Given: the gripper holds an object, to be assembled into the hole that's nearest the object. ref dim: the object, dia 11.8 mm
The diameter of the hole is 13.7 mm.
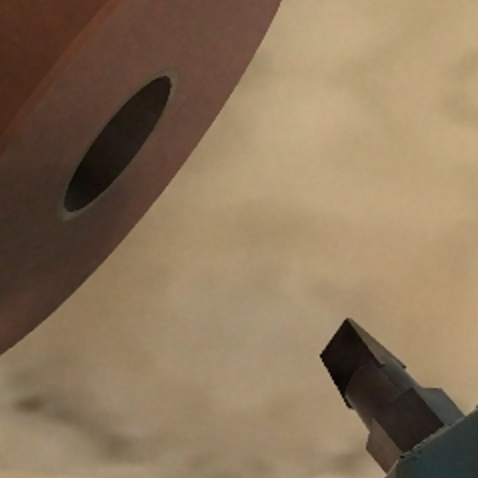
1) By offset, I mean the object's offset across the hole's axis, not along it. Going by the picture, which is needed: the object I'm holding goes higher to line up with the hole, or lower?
higher
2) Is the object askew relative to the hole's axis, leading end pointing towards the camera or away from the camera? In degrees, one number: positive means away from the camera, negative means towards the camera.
27.0
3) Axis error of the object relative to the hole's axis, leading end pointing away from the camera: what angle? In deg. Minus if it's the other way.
27.0
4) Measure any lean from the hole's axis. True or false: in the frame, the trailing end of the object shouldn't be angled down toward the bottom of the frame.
True
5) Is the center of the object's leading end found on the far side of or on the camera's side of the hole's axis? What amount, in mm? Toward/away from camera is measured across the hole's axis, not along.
camera's side, 1 mm
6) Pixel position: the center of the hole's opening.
(118, 144)
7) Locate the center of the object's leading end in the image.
(335, 337)
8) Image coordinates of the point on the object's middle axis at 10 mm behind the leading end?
(407, 423)
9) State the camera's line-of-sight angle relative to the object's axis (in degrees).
58.6°
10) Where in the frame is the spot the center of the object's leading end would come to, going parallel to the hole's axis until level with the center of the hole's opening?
(105, 158)
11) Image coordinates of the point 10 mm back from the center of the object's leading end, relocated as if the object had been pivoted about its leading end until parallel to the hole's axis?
(435, 415)
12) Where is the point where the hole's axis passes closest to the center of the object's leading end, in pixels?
(347, 322)
